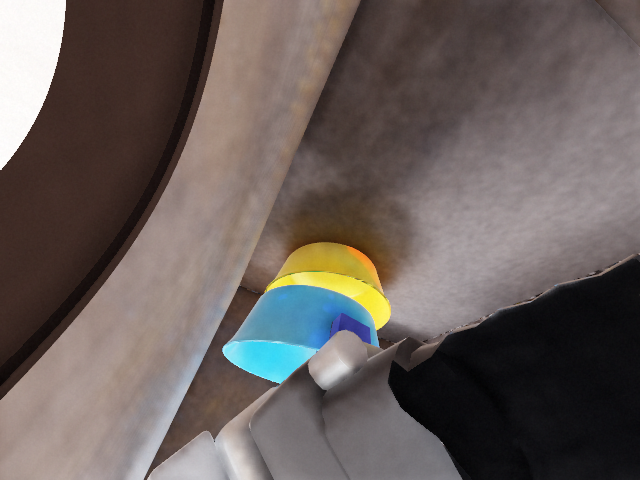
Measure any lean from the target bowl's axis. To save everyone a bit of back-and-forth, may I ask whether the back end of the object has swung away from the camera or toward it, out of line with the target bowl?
Away
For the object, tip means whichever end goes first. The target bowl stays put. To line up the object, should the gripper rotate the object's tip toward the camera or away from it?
Rotate the tip 3° away from the camera.
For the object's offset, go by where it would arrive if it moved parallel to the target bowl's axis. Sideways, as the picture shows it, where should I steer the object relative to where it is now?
Further right
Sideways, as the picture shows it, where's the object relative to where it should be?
Too far left
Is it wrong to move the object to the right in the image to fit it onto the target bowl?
No
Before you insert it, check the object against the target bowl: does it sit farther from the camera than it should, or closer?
Closer
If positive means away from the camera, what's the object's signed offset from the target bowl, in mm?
-15.5 mm
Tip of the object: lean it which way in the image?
Left
